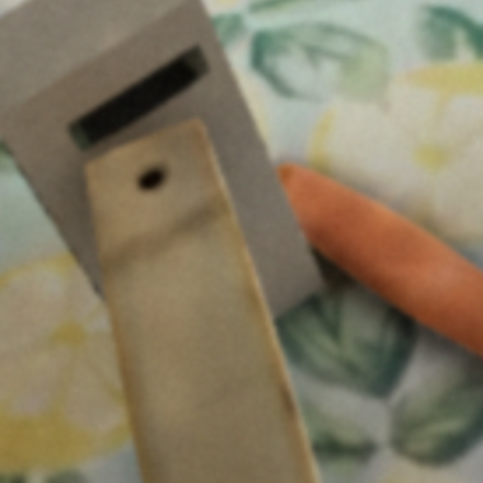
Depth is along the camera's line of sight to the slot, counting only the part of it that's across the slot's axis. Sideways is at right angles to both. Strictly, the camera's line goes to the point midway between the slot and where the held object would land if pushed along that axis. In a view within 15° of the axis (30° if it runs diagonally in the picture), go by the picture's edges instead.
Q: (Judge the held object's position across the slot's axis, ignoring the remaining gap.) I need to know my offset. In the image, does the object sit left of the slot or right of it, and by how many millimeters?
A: Left of it, 5.7 mm

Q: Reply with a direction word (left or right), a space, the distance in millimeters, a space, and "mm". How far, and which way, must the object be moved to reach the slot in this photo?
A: right 5.7 mm

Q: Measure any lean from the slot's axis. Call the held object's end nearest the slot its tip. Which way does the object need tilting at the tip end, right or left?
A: Left

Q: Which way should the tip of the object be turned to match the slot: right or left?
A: Left

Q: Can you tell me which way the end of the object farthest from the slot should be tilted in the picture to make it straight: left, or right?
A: Right

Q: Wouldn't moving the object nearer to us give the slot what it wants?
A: Yes

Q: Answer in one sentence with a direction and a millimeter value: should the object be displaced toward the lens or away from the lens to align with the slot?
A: It should be displaced 5.4 mm toward the lens.

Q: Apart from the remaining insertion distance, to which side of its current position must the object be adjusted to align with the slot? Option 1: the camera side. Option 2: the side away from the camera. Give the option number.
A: 1
